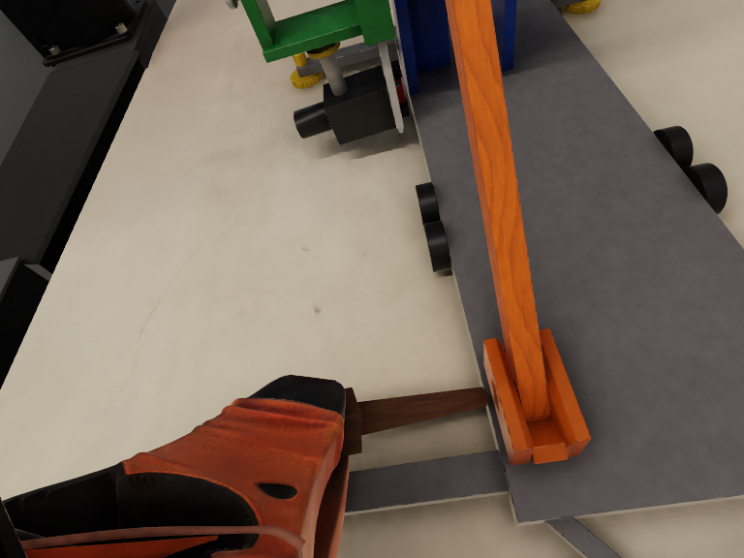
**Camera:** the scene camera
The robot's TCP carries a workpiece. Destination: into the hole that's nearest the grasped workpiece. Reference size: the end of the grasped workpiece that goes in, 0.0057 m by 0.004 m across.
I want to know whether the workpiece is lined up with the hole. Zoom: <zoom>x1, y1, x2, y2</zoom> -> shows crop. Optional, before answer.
<zoom>400, 340, 550, 490</zoom>
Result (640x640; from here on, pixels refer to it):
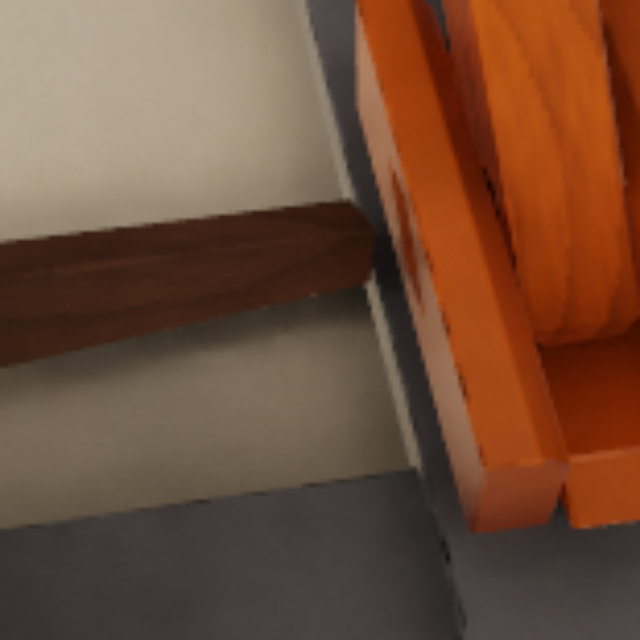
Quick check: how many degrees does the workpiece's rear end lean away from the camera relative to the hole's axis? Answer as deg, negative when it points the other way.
-21
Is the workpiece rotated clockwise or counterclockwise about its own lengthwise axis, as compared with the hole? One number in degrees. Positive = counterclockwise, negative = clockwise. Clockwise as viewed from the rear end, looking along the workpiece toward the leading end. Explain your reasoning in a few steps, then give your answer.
Across its leading end, its midline runs from x=358, y=268 to x=364, y=211
Matched to the hole, that would run from x=360, y=271 to x=362, y=209
So it's rolled about 7° clockwise
Answer: -7
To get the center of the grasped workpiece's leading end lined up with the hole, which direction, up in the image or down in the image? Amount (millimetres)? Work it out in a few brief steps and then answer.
Leading end at x=361, y=240, hole at x=408, y=236
Gap along the axis ≈ 3.3 mm
Pushed straight in, it lands at x=407, y=232
Its miss has a component of 4.3 px up in the image
Scale that way ≈ 14.68 px/mm
Offset = 4.3 / 14.68 = 0.3 mm
Answer: down, 0.3 mm
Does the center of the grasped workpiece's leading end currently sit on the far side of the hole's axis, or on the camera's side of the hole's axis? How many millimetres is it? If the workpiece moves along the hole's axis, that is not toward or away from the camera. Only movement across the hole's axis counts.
Hard to tell from this view: probably between 7.0 mm to the camera's side and 8.0 mm to the far side. A closer look or another angle would help.
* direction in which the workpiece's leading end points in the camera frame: [0.97, -0.10, 0.22]
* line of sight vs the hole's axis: 85°
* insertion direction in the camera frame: [0.97, -0.22, -0.13]
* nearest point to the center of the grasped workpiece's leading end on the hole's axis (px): x=362, y=244
